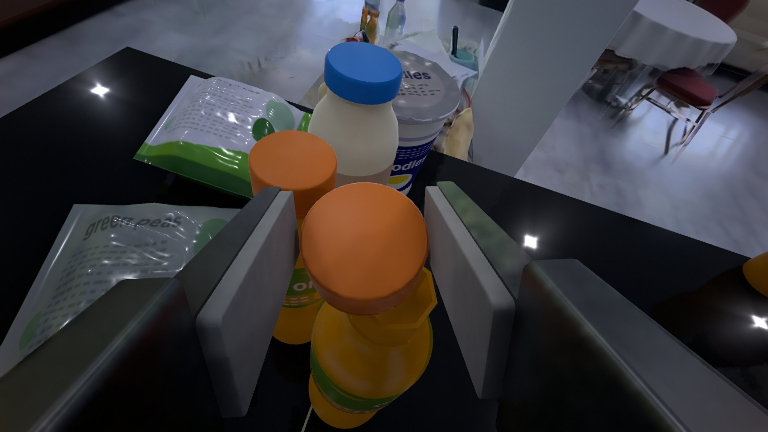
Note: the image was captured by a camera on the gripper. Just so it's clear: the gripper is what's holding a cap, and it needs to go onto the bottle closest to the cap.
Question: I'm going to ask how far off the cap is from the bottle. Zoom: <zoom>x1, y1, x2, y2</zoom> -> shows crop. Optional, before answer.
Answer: <zoom>230, 150, 480, 400</zoom>
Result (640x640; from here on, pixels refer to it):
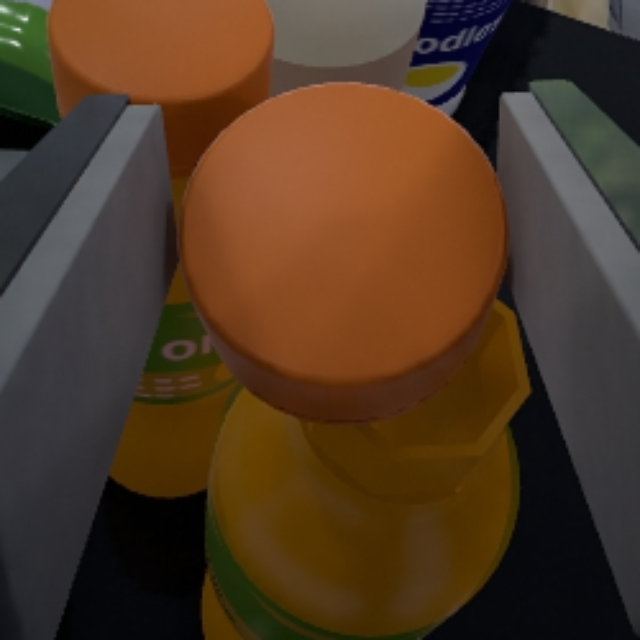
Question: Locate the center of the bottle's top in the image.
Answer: (423, 352)
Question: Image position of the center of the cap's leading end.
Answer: (346, 280)
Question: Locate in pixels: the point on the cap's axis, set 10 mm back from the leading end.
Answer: (345, 248)
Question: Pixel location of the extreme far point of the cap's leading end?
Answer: (394, 161)
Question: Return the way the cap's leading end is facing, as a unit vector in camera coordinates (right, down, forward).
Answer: [-0.04, 0.45, 0.89]
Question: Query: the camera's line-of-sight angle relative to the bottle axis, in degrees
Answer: 28
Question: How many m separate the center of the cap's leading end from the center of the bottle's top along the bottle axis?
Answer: 0.0077 m
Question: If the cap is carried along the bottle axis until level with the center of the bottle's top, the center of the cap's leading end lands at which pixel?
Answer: (337, 312)
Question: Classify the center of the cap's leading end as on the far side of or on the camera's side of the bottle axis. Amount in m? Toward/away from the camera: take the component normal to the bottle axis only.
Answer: 0.0007 m to the far side
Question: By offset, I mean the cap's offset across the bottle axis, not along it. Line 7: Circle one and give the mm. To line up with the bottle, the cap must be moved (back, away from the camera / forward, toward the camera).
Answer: Forward, toward the camera, 0.7 mm
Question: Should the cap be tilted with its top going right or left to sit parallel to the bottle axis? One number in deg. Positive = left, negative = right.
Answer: -5
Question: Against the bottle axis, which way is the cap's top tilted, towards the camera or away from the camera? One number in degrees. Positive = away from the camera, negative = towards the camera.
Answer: -13
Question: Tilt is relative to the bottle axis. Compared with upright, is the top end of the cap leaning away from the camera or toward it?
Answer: toward
